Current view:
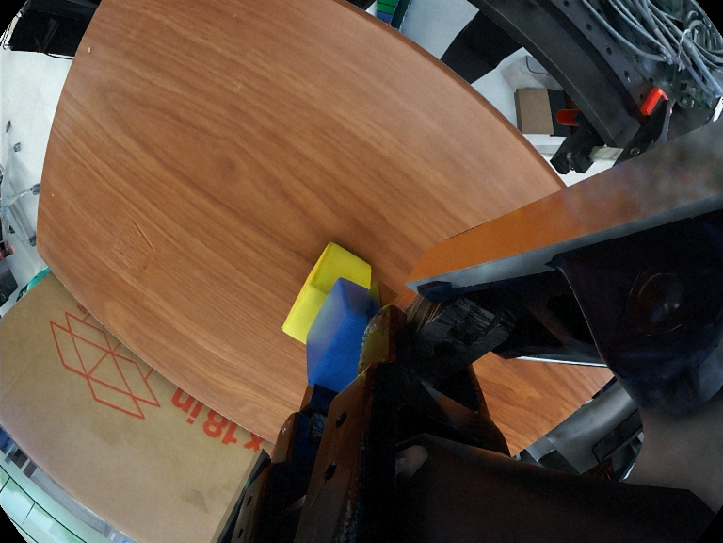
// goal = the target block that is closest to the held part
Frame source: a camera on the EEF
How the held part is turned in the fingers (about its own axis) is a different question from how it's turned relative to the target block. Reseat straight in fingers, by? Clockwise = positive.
+8°

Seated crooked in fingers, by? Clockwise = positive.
-8°

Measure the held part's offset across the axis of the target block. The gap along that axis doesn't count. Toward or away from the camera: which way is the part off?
Toward the camera

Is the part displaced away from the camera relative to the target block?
No

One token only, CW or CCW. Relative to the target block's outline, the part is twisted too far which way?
CCW

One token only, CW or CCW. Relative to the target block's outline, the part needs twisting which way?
CW

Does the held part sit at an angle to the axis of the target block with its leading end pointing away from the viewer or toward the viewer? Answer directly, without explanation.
Away

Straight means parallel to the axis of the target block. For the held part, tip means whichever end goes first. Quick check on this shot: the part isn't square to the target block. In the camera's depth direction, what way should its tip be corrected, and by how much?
Toward the camera, 5°

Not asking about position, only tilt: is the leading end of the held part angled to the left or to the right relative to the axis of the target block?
Left

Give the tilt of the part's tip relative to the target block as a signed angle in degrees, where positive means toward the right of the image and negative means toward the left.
-12°
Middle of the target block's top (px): (322, 326)
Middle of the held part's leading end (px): (354, 320)
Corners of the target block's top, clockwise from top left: (308, 284), (369, 319), (335, 361), (280, 331)
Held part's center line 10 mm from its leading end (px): (358, 333)
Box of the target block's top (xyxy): [280, 284, 369, 361]
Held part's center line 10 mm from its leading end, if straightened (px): (352, 334)
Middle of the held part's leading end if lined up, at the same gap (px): (321, 331)
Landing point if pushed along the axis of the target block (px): (354, 314)
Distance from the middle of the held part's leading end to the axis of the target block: 15 mm
